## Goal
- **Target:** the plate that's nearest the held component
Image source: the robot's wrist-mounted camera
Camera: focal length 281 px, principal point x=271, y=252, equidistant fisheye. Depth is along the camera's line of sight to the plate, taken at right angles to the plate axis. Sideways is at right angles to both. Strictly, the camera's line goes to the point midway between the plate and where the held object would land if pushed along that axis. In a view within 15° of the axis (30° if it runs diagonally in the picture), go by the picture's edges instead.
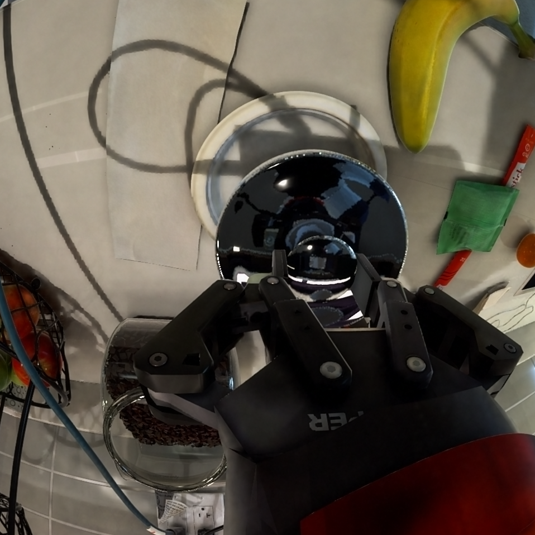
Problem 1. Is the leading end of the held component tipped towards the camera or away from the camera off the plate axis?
away
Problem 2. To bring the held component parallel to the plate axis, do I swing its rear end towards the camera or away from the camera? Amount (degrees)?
away, 21°
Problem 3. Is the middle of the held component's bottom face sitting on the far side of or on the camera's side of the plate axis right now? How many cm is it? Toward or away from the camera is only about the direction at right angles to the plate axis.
far side, 2.2 cm
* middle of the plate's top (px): x=295, y=193
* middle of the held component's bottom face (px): x=312, y=244
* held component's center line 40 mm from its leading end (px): x=320, y=270
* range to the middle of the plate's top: 21.0 cm
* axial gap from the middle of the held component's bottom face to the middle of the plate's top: 3.5 cm
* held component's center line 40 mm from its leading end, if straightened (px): x=326, y=288
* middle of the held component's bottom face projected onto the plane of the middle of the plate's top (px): x=301, y=216
